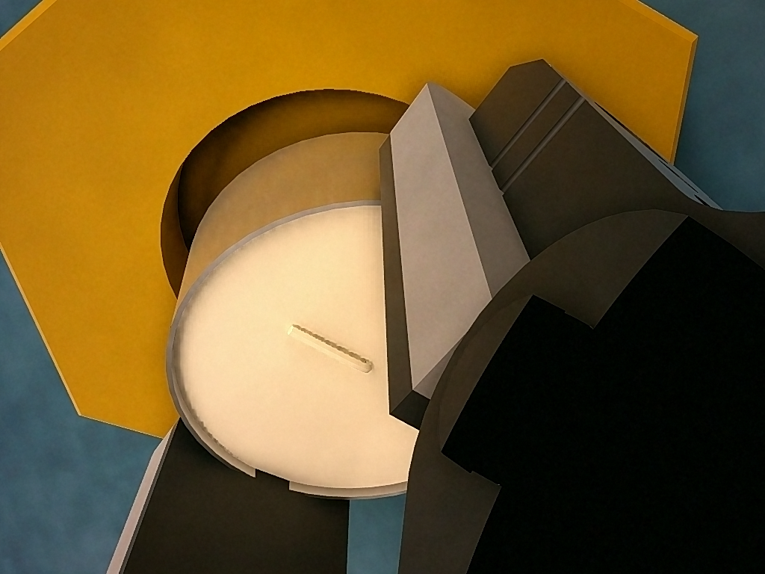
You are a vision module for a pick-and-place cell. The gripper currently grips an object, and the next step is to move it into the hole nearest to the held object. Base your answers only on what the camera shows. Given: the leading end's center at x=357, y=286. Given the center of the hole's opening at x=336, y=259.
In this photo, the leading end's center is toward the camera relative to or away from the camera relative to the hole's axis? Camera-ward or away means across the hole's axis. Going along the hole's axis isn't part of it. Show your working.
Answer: Leading end at x=357, y=286, hole at x=336, y=259
Gap along the axis ≈ 3.1 mm
Pushed straight in, it lands at x=357, y=272
Its miss has a component of 12.1 px away from the camera
Scale that way ≈ 7.08 px/mm
Offset = 12.1 / 7.08 = 1.7 mm
So: Away

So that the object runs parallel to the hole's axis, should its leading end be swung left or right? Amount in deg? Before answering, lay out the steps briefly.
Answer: Leading end at x=357, y=286
10 mm back along its center line: x=364, y=341
If it were straight, that would be at x=357, y=341
The difference has a component of 6.6 px right
At about 9.67 px/mm, that's 6.6 / 9.67 = 0.7 mm
Its rear end leans asin(0.7 / 10) = 4° that way, so its leading end points left
So: Right, 4°
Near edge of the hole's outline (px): x=337, y=89
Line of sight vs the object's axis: 35°
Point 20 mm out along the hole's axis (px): x=332, y=374
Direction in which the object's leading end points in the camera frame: [-0.10, -0.57, 0.81]
